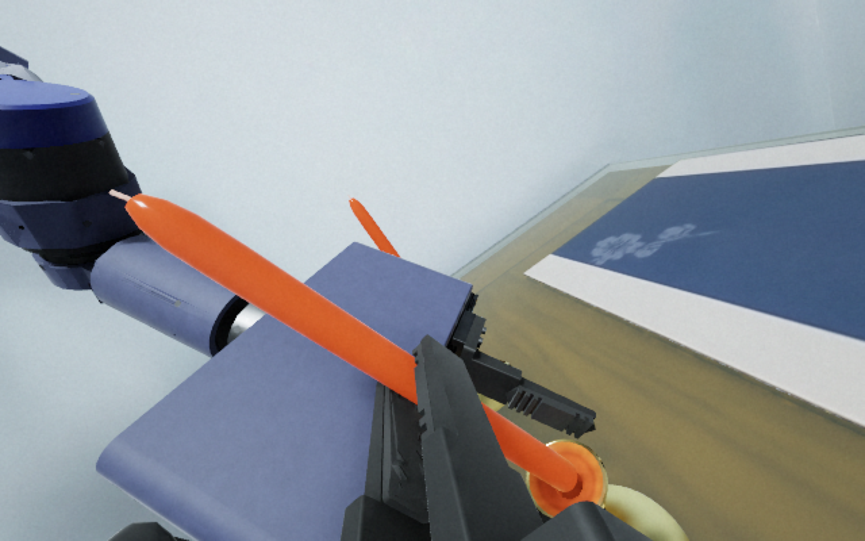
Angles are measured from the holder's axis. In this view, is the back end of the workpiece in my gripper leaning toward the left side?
Yes

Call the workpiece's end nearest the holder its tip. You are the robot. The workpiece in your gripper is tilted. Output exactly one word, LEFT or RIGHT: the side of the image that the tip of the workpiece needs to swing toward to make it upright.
LEFT

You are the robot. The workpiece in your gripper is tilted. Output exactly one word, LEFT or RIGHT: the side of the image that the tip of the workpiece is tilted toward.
RIGHT

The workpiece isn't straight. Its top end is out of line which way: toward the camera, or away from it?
toward

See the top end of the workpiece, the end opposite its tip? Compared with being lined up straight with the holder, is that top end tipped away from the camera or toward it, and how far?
Toward the camera, 4 degrees.

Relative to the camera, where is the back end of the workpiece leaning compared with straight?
Toward the camera

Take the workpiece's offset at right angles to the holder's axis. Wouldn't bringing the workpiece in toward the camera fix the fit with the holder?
No

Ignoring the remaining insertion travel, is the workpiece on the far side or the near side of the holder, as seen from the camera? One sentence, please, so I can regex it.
It is on the near side.
